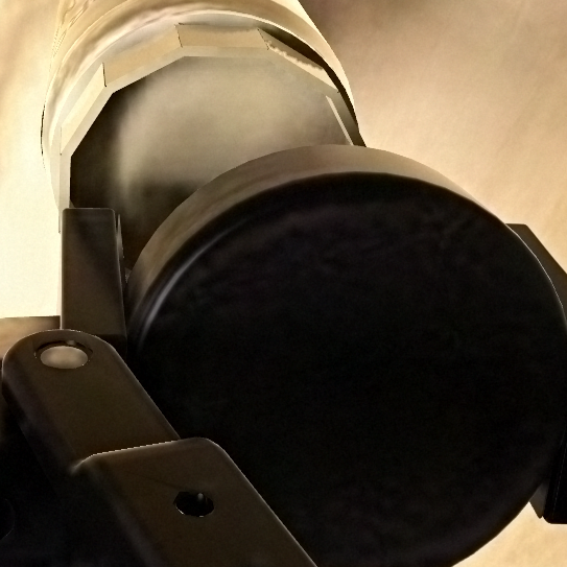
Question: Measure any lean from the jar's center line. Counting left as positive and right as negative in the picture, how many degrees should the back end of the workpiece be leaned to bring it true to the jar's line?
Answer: 3°

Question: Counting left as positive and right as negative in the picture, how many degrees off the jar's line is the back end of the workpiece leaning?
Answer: -3°

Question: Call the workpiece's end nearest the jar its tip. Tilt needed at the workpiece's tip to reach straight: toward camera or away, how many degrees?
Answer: Toward, 7°

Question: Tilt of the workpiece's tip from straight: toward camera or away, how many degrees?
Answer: Away, 7°

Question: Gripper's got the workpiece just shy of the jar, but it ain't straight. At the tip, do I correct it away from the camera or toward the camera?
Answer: Toward

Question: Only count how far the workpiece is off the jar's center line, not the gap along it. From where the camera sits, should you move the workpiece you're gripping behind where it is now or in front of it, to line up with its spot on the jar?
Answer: In front

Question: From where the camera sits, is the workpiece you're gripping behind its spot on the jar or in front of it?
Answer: Behind

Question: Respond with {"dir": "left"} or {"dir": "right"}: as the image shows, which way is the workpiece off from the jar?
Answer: {"dir": "right"}

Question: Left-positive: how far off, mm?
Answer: -7 mm

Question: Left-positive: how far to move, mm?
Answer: 7 mm
